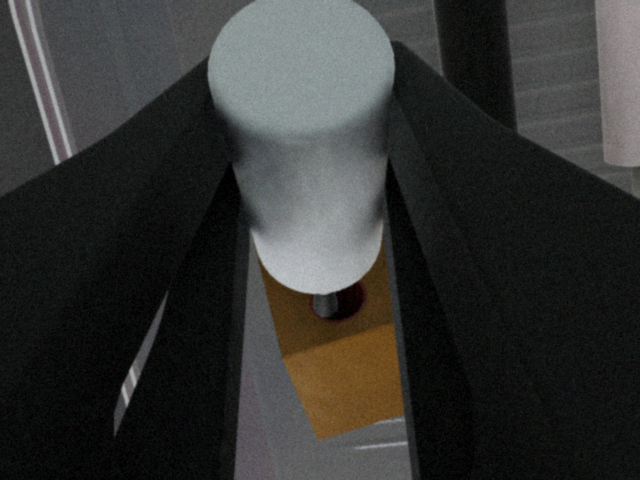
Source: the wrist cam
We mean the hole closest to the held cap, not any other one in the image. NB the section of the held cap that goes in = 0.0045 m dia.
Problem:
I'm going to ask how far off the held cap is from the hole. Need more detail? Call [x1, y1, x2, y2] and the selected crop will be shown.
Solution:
[170, 130, 430, 390]
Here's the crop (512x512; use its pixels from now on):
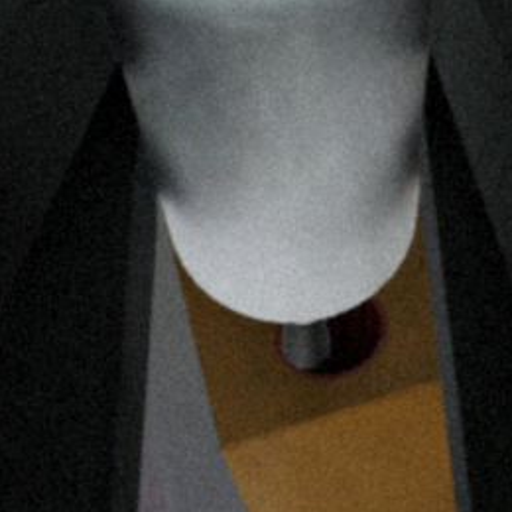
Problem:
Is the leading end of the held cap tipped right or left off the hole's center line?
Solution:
Left
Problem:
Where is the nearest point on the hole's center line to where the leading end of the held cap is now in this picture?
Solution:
(321, 298)
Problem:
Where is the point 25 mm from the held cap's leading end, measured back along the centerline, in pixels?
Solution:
(295, 238)
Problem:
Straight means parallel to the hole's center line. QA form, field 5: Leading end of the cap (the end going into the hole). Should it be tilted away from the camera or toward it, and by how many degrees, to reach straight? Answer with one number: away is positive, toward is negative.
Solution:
-15.8°
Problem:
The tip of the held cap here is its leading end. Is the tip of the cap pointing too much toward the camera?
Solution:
No
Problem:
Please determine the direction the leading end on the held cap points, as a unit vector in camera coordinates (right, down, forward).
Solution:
[0.04, 0.42, 0.91]
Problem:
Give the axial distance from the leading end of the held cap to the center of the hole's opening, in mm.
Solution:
5.6
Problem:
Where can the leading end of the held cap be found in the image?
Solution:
(307, 346)
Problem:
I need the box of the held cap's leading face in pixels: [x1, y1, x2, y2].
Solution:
[282, 324, 331, 369]
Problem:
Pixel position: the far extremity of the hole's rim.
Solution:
(318, 291)
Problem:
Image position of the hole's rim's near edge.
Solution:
(343, 372)
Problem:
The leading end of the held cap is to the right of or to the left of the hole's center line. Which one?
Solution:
Left
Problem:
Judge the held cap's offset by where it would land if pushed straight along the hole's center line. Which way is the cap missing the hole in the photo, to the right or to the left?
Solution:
It's missing it to the left.
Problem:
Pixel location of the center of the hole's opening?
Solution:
(330, 330)
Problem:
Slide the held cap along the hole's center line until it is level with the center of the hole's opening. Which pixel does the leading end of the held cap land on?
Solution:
(317, 378)
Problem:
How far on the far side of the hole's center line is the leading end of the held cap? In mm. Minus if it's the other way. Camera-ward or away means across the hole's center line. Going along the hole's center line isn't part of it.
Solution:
-5.0
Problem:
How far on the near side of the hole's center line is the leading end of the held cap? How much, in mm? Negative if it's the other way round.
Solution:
5.0
